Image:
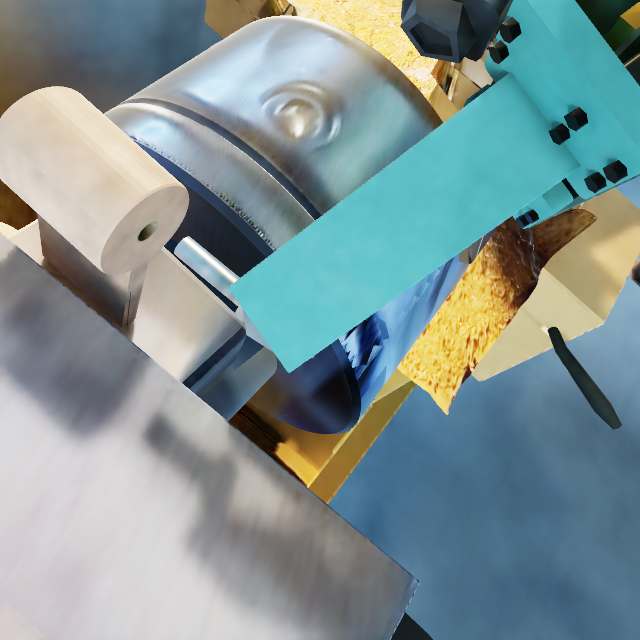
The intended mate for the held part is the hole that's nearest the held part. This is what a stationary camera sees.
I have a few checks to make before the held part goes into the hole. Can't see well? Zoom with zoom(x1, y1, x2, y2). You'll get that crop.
zoom(130, 170, 280, 320)
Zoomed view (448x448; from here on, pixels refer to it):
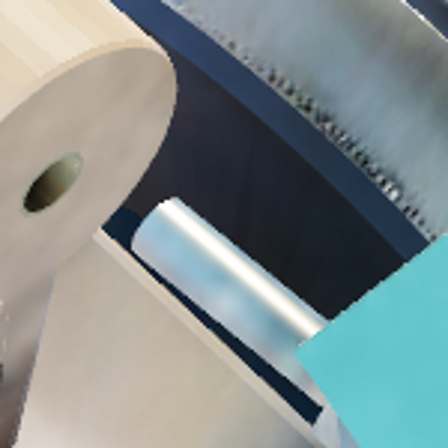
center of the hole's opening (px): [51, 184]
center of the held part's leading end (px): [155, 225]
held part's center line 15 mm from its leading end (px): [289, 335]
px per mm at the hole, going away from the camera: 4.6
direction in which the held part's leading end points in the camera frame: [-0.77, -0.63, 0.04]
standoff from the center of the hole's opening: 12.2 mm
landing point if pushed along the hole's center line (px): [51, 132]
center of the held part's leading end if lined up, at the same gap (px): [150, 273]
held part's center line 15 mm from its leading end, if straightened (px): [284, 341]
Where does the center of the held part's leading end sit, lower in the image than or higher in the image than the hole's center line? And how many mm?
higher, 3.4 mm
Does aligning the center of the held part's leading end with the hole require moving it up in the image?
no
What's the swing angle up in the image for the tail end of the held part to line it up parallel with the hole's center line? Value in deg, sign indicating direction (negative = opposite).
-3
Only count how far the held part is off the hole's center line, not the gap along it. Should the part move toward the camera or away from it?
away
